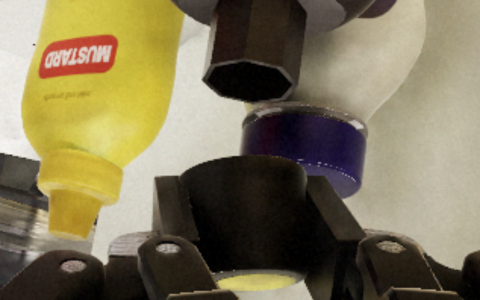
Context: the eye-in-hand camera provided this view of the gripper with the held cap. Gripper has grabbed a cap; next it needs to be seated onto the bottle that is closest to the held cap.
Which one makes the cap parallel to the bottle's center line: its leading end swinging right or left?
right
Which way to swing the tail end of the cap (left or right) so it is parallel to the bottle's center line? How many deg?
left, 11.3°
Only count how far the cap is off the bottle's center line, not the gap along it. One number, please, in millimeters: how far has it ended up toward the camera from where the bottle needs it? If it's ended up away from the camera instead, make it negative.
+8 mm
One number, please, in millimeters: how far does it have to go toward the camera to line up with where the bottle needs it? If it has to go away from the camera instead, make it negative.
-8 mm
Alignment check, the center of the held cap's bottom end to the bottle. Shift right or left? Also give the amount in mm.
left, 1 mm
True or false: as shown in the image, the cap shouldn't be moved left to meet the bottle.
False
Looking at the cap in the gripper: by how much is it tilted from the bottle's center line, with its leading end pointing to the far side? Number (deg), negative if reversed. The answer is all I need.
1.4
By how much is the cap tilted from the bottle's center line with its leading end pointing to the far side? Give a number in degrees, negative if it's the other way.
1.4
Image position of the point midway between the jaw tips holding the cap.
(236, 211)
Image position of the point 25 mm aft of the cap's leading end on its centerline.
(247, 276)
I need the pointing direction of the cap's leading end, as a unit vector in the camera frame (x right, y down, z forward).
[-0.01, -0.95, 0.31]
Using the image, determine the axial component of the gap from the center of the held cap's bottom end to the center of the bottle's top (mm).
31 mm
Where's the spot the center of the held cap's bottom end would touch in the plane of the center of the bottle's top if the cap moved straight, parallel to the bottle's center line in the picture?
(256, 68)
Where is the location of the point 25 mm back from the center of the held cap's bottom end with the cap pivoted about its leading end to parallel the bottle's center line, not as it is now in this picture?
(226, 275)
